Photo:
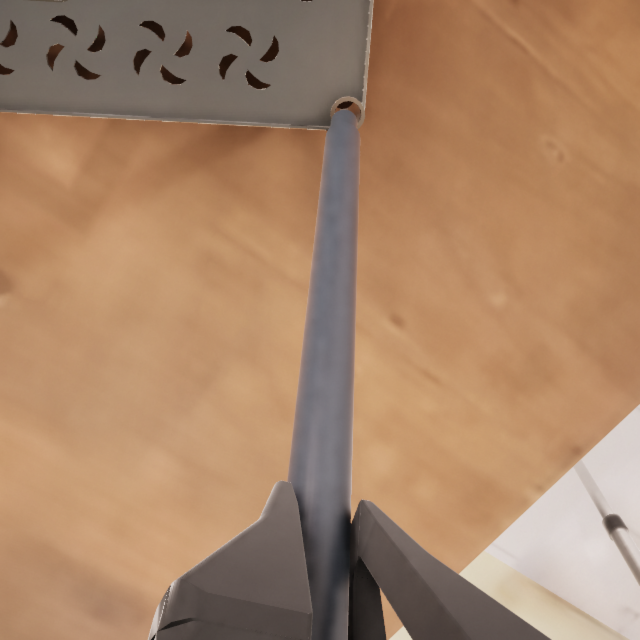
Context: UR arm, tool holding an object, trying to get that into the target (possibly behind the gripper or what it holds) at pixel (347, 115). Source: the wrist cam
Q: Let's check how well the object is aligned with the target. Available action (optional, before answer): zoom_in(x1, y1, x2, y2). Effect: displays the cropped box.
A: zoom_in(290, 70, 390, 170)
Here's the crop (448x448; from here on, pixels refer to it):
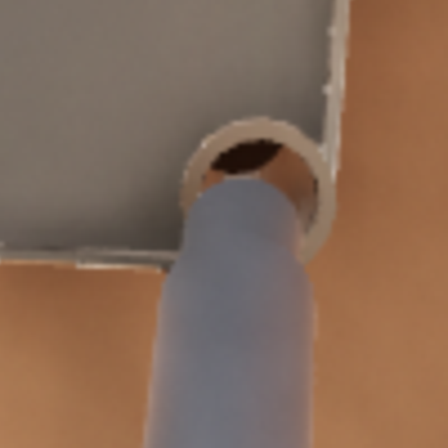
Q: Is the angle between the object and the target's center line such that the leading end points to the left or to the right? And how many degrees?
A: 4 degrees right
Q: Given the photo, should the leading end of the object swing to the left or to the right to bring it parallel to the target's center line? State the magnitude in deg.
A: 4 degrees left
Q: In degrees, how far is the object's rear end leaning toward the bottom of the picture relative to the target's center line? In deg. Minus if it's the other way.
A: 13
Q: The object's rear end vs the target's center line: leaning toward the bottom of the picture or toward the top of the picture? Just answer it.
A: Down
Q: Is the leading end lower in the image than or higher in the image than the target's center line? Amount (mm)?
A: 2 mm lower
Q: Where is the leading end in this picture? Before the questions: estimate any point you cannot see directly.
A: (242, 234)
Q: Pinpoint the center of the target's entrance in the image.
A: (259, 202)
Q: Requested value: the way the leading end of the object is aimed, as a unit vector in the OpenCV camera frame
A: [0.05, -0.62, 0.79]
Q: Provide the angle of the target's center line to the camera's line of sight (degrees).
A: 10
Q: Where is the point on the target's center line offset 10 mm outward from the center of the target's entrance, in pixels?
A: (263, 218)
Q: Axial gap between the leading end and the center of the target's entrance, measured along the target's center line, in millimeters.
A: Unclear when looking along the axis: probably 0 to 23 mm. A side view would help.
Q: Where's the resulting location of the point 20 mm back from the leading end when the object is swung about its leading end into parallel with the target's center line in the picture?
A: (251, 271)
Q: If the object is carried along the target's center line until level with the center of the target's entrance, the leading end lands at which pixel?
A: (240, 225)
